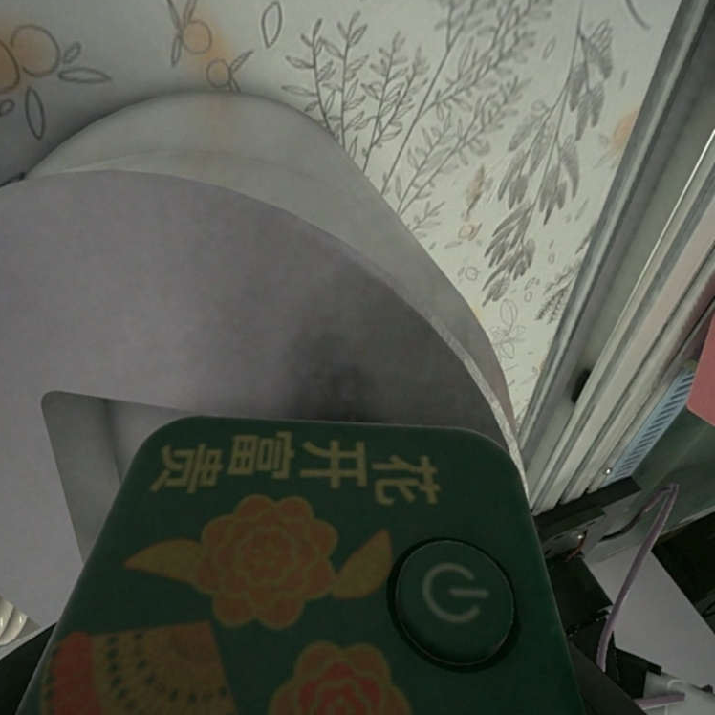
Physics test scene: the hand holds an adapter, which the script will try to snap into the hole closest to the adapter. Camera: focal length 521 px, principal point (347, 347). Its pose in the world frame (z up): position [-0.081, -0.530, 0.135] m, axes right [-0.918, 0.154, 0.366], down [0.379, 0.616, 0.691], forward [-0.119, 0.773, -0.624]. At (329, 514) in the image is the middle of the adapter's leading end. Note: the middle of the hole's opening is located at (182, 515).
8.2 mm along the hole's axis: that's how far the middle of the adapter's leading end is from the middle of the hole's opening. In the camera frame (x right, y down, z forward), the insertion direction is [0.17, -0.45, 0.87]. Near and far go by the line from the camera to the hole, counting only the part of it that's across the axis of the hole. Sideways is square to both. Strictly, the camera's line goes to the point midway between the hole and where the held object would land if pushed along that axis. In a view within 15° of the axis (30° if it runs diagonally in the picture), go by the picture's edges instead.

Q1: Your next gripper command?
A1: Swing the adapter's back end 12° left and 8° to the near side, pivoting on its leading end. Move the adapter 27.4 mm left and 27.8 mm to the far side. Then slide it straight in.
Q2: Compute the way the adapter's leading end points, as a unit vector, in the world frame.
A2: [-0.36, 0.22, -0.90]
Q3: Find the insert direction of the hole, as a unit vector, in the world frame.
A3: [-0.44, 0.42, -0.79]
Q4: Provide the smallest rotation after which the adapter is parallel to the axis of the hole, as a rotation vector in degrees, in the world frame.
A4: [12, 6, -3]
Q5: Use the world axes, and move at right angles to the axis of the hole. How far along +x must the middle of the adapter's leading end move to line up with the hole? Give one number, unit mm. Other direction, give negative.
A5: 35.0
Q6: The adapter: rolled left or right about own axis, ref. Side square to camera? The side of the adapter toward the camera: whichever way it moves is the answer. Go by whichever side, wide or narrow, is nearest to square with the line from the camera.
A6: left
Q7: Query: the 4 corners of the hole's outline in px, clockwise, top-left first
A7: (35, 387), (312, 429), (306, 624), (86, 579)
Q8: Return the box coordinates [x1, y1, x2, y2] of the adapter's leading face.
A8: [175, 406, 486, 590]
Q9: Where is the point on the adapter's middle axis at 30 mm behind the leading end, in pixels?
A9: (315, 695)
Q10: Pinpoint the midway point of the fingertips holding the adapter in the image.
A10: (321, 625)
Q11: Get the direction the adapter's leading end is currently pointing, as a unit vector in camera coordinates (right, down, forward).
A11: [0.04, -0.63, 0.78]
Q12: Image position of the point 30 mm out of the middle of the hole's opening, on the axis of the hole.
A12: (106, 639)
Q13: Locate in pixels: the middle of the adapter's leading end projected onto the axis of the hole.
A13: (165, 543)
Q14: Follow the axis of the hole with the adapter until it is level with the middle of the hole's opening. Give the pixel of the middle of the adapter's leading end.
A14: (337, 484)
